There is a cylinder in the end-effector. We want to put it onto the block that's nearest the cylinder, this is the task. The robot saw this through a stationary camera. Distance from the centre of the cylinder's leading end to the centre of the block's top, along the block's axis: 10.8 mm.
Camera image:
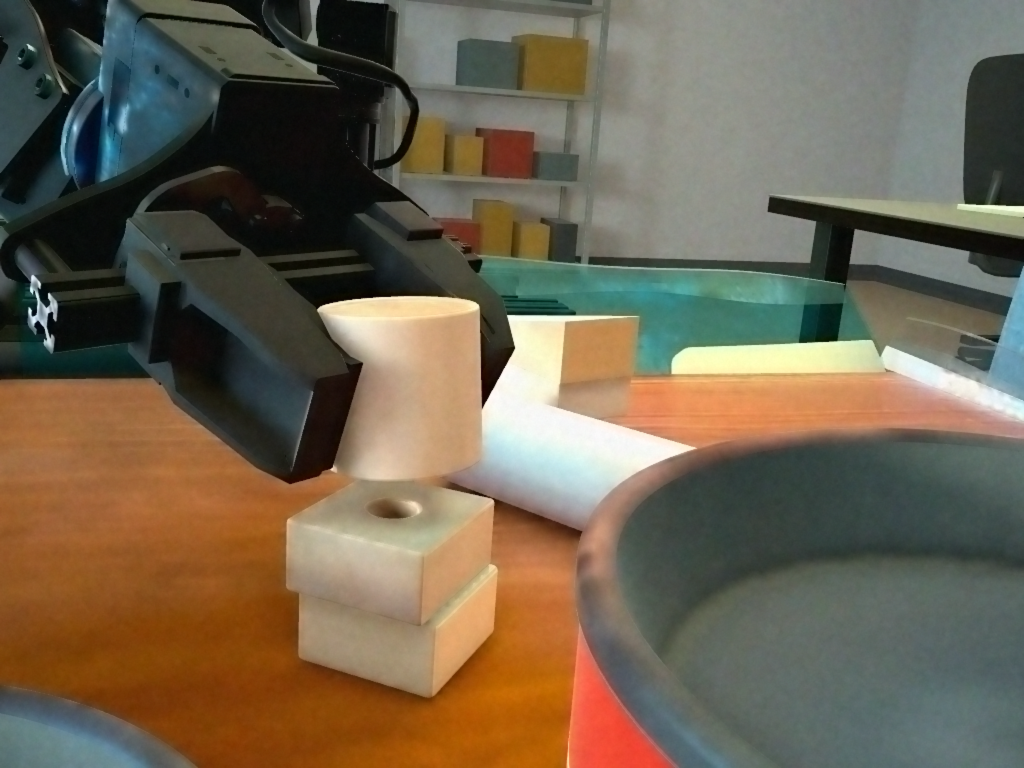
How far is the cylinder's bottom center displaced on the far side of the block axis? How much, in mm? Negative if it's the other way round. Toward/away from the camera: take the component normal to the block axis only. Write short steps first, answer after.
Bottom at [404, 458], block at [395, 508]
Gap along the axis ≈ 10.8 mm
Pushed straight on, it lands at [402, 511]
Its miss has a component of 2.9 px closer to the camera
Scale that way ≈ 1.97 px/mm
Offset = 2.9 / 1.97 = 1.5 mm
So: -1.5
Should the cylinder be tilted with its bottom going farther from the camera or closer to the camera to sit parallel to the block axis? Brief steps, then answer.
Bottom at [404, 458]
20 mm back along its center line: [400, 355]
If it were straight, that would be at [408, 357]
The difference has a component of 1.5 px farther from the camera
At about 1.26 px/mm, that's 1.5 / 1.26 = 1.2 mm
Its top leans asin(1.2 / 20) = 3° that way, so its bottom points closer to the camera
So: farther
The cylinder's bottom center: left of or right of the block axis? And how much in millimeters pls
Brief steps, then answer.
Bottom at [404, 458], block at [395, 508]
Gap along the axis ≈ 10.8 mm
Pushed straight on, it lands at [402, 511]
Its miss has a component of 7.1 px right
Scale that way ≈ 5.17 px/mm
Offset = 7.1 / 5.17 = 1.4 mm
So: right, 1.4 mm
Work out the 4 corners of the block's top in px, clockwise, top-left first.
[283, 519], [370, 470], [497, 498], [425, 554]
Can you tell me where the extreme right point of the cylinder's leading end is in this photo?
[482, 455]
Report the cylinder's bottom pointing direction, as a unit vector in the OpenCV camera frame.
[0.01, 0.98, 0.21]
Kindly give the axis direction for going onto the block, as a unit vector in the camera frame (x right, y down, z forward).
[-0.07, 0.96, 0.26]
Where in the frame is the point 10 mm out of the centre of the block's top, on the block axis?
[397, 459]
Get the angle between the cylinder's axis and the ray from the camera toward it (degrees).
74°
